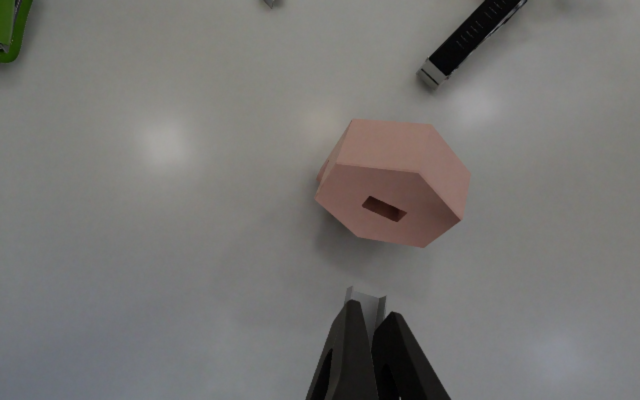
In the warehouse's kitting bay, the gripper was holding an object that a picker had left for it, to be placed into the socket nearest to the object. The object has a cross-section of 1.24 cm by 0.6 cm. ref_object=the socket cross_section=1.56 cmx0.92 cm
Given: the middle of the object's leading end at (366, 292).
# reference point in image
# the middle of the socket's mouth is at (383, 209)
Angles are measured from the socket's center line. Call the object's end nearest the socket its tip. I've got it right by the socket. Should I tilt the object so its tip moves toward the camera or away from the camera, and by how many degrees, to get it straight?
Tip away from the camera, 7°
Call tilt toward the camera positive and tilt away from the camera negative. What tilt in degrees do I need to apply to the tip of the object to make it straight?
-7°
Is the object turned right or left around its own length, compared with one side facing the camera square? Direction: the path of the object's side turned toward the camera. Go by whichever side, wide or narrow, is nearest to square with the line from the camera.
right
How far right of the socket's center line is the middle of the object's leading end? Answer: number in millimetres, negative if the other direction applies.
+2.3
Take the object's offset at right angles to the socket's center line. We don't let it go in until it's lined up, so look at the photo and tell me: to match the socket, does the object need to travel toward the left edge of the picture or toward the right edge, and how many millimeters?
Toward the left edge, 2.3 mm
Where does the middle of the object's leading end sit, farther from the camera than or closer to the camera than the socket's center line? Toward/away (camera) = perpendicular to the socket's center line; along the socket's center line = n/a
closer
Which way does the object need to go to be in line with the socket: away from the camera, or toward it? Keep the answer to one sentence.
It needs to go away from the camera.
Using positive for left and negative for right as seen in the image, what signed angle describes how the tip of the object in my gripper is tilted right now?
6°
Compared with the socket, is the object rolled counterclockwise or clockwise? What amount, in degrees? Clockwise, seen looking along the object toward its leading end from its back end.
clockwise, 3°
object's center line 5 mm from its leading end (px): (364, 307)
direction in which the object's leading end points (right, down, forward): [0.20, -0.89, 0.42]
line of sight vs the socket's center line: 58°
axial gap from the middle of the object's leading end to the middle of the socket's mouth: 35.7 mm
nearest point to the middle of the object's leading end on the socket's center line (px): (358, 295)
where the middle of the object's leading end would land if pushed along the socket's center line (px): (391, 203)
